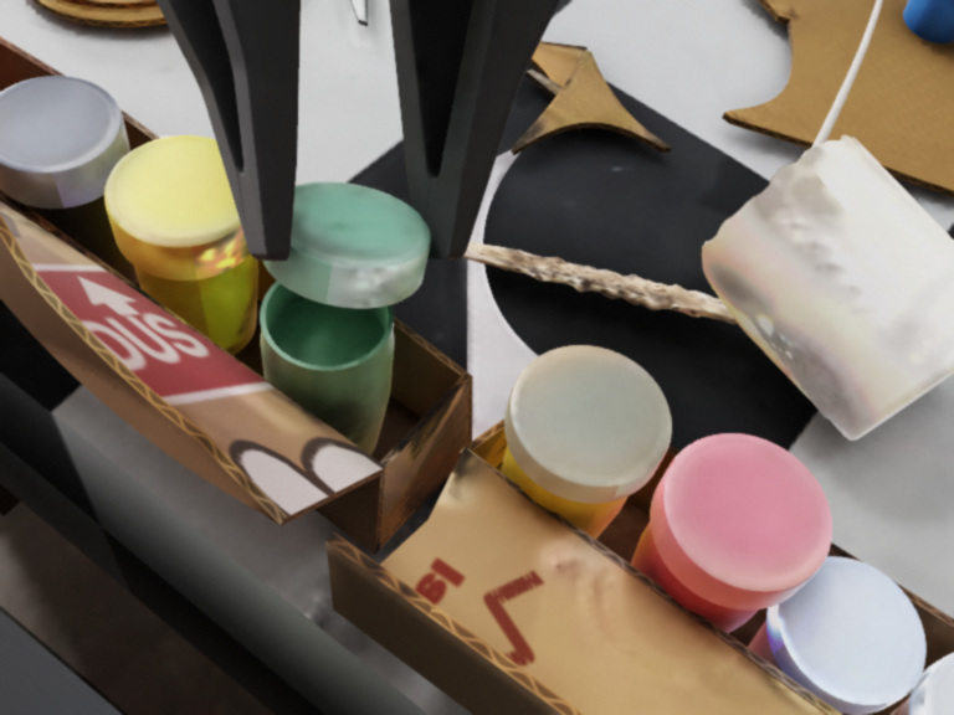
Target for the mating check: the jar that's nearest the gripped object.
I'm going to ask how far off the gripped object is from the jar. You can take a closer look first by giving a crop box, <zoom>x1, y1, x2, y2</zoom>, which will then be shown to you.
<zoom>220, 90, 520, 390</zoom>
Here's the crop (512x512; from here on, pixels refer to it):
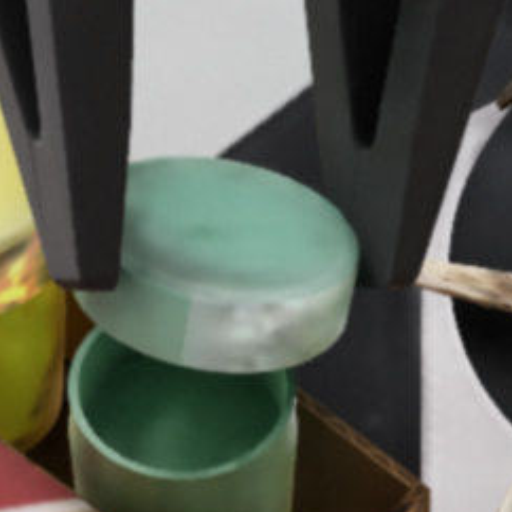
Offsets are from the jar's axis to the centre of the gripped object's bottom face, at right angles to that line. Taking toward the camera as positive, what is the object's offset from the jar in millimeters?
-7 mm
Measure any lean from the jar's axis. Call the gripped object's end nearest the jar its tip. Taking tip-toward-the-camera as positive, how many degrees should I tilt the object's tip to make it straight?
-19.5 degrees
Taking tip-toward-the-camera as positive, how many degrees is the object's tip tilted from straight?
19.5 degrees
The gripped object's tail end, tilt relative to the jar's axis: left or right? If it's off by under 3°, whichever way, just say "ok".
right
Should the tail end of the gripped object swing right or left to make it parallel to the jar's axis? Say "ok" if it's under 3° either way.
left
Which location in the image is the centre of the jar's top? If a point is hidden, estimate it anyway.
[183, 383]
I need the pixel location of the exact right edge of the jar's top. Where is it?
[296, 383]
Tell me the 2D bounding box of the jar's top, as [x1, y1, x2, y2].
[68, 293, 296, 479]
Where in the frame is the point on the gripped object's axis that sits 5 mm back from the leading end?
[216, 254]
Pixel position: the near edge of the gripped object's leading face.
[219, 373]
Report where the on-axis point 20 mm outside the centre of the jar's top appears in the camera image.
[180, 270]
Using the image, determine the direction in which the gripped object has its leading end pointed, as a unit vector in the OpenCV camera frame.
[-0.22, 0.78, 0.58]
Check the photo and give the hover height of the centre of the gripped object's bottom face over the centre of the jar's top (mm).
7
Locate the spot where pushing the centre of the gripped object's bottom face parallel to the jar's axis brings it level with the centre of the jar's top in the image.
[210, 334]
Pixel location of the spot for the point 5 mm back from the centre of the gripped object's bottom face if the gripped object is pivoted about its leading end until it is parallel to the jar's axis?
[210, 264]
